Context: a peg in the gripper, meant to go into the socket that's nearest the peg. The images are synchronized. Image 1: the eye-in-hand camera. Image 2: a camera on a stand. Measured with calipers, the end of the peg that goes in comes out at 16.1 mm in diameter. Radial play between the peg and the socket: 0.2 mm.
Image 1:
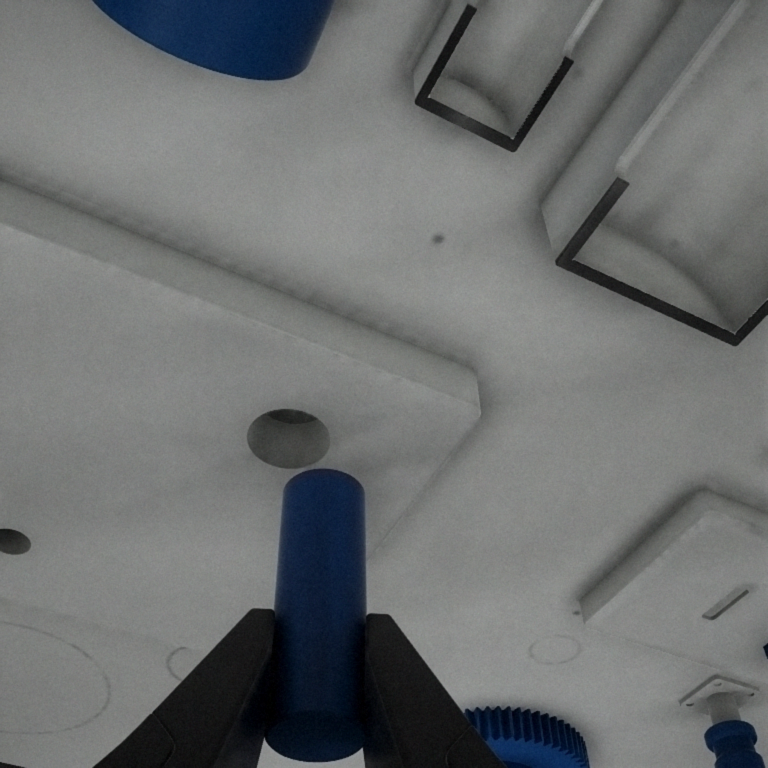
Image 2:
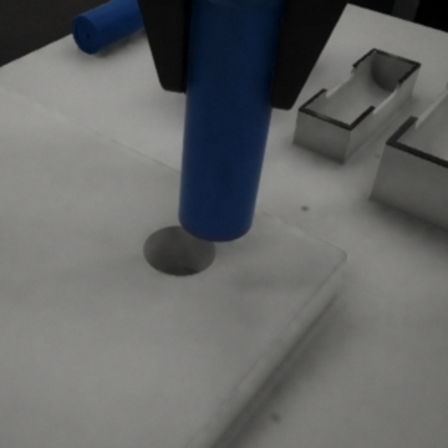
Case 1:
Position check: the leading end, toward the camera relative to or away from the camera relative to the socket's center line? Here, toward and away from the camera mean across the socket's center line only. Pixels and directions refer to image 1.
Away

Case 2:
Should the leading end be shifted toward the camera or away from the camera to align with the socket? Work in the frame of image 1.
Toward

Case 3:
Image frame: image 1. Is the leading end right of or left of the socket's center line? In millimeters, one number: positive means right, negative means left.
7.9

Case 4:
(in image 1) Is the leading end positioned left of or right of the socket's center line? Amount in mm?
Right, 7.9 mm

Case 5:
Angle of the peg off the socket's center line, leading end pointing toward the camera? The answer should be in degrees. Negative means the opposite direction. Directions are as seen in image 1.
1
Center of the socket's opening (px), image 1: (288, 440)
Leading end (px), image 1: (324, 494)
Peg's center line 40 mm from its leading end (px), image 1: (315, 681)
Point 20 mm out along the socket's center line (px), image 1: (280, 515)
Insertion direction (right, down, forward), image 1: [0.00, -0.65, 0.76]
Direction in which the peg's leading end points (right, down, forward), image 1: [-0.01, -0.67, 0.75]
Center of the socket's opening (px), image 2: (179, 249)
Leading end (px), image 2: (215, 218)
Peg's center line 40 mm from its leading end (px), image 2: (233, 42)
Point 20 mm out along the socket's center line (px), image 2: (182, 180)
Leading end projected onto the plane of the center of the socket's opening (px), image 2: (211, 261)
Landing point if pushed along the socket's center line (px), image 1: (327, 447)
